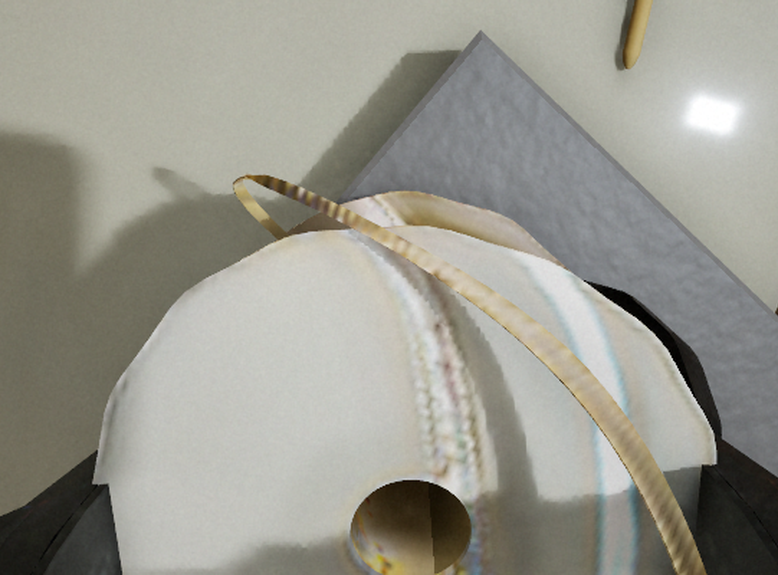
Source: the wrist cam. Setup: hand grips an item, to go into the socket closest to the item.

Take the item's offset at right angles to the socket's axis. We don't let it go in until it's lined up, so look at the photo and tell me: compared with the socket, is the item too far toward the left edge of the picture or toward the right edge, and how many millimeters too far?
Toward the left edge, 19.0 mm
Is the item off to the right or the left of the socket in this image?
The left
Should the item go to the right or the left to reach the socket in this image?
The right
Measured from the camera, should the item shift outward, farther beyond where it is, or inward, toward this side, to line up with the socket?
Outward
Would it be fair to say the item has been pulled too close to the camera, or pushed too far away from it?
pulled
